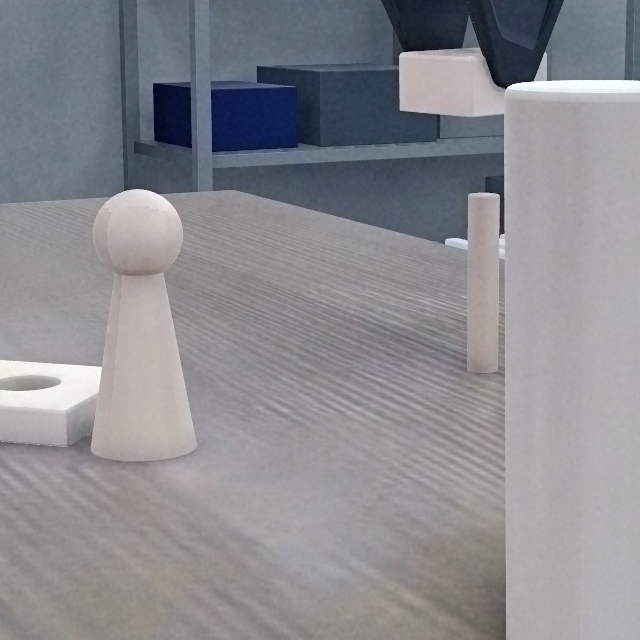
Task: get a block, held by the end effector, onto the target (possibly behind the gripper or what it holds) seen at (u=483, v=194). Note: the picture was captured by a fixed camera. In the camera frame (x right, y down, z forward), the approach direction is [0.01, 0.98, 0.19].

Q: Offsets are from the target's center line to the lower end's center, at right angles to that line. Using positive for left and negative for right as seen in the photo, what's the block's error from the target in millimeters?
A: +3 mm

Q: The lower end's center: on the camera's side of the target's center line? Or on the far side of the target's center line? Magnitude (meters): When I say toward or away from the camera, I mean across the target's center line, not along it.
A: Hard to tell from this view: somewhere between 0.005 m to the camera's side and 0.005 m to the far side. I'd look again from closer, or from another side.

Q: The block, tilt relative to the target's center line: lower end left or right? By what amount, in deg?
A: Right, 1 degree

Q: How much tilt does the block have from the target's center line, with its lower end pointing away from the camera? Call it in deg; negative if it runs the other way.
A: 1

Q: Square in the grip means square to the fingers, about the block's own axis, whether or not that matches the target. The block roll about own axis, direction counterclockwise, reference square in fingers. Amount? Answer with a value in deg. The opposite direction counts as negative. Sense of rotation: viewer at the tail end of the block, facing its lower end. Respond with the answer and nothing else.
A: 1

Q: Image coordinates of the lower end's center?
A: [473, 110]

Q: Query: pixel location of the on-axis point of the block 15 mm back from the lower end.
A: [473, 54]

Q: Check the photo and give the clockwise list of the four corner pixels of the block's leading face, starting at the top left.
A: [397, 110], [475, 103], [550, 109], [471, 117]

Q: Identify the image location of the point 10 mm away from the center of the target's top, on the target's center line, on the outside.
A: [484, 157]

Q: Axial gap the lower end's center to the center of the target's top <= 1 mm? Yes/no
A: No

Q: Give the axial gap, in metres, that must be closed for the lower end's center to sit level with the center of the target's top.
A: 0.023 m

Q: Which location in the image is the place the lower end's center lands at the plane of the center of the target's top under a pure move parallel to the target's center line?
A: [472, 194]
